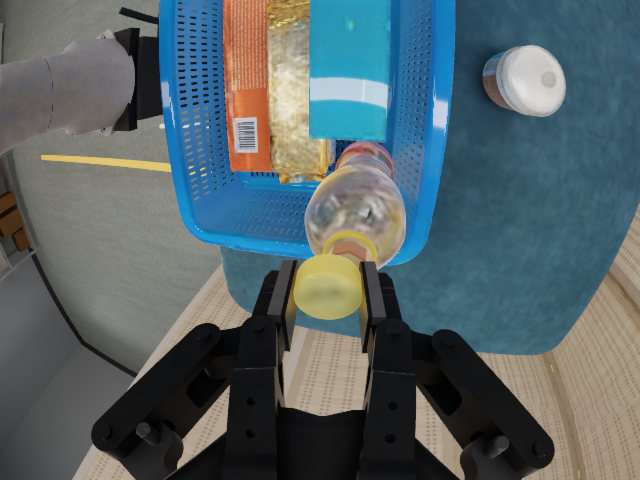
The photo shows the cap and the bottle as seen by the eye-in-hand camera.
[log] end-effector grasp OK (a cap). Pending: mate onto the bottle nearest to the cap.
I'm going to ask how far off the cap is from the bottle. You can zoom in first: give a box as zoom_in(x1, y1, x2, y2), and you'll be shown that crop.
zoom_in(280, 200, 400, 320)
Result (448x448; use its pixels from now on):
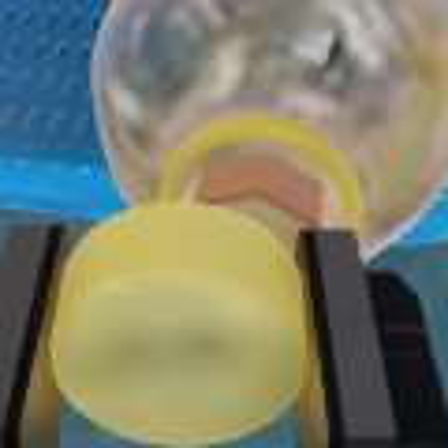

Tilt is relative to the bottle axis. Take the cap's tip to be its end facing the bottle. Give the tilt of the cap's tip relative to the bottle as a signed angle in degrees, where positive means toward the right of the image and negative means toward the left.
-8°

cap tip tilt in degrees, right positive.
-8

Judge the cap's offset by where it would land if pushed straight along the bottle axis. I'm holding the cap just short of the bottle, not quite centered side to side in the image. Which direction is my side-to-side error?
Leftward.

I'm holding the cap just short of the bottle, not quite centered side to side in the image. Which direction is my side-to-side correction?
Rightward.

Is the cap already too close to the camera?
Yes

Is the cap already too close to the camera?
Yes

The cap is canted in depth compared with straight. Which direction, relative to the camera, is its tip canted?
Toward the camera

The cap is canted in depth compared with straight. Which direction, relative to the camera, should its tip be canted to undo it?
Away from the camera

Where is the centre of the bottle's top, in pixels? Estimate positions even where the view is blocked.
(248, 262)

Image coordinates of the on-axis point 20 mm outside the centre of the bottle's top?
(228, 359)

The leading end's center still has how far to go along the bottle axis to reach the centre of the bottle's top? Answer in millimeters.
15.2 mm

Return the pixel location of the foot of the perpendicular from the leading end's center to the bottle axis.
(233, 334)

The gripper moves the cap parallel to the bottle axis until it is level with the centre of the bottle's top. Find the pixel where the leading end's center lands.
(201, 220)
